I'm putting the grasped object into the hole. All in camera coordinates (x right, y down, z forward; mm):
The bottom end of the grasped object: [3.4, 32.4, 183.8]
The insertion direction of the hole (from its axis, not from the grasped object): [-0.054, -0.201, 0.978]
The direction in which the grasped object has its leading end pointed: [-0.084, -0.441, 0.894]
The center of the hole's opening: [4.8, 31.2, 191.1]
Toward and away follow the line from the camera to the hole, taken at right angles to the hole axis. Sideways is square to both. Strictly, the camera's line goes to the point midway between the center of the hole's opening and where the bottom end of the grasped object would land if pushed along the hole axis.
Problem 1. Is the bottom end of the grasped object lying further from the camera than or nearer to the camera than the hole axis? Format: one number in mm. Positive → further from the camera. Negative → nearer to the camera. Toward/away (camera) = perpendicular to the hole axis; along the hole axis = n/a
-0.6
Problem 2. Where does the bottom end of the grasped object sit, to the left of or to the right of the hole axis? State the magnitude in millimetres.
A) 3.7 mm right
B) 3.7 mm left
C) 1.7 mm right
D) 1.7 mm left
D
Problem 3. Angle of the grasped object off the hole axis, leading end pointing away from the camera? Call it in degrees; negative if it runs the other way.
-14.7
